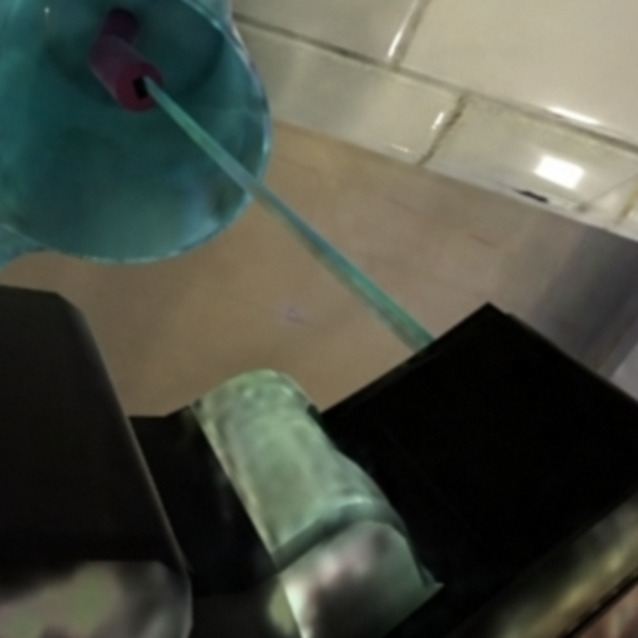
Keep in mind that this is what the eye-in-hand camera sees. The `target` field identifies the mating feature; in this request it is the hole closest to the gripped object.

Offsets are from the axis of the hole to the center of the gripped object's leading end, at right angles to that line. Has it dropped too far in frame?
No
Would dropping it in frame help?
Yes
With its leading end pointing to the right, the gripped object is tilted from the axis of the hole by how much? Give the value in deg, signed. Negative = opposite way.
-1
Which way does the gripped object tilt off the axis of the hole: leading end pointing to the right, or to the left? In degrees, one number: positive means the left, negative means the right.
1
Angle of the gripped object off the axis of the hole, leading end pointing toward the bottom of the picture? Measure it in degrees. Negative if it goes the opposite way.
0
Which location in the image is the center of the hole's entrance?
[140, 88]
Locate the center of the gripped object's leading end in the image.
[147, 84]
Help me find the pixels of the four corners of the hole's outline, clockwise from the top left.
[132, 80], [142, 76], [148, 95], [138, 99]
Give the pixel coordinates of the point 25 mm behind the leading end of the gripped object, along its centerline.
[180, 113]
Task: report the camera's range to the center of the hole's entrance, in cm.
19.6 cm
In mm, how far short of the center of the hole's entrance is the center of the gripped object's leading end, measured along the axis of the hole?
2.4 mm
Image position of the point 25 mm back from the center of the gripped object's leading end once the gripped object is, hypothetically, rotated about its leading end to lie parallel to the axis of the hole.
[179, 113]
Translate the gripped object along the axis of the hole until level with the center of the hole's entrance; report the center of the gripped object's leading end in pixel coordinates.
[145, 81]
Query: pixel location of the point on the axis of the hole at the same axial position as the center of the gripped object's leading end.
[142, 90]
